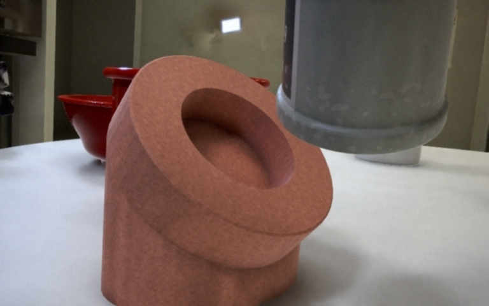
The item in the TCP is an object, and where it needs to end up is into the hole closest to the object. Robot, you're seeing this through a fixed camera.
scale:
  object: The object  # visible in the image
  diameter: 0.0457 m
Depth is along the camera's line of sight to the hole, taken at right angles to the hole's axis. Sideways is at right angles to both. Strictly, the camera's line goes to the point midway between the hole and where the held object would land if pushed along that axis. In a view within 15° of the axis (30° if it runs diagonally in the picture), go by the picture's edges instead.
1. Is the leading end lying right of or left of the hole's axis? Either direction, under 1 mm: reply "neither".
Right

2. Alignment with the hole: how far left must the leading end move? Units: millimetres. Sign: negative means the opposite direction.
24

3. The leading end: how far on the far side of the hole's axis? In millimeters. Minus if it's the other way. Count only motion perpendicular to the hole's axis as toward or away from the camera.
-22

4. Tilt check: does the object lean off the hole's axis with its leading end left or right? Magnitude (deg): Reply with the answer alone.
35° right

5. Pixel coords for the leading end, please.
(358, 112)

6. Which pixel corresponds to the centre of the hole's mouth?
(240, 135)

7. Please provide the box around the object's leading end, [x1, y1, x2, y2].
[276, 78, 445, 157]

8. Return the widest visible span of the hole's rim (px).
133

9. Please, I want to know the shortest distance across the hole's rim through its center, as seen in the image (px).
73

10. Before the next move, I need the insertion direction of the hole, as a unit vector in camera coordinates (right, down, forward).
[-0.52, 0.63, 0.57]

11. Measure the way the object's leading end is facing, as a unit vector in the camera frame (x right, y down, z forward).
[0.05, 0.84, 0.54]

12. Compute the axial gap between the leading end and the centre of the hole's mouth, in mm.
46

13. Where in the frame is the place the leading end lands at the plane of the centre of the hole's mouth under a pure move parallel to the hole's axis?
(267, 206)

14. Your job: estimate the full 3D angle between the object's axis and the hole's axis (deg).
36
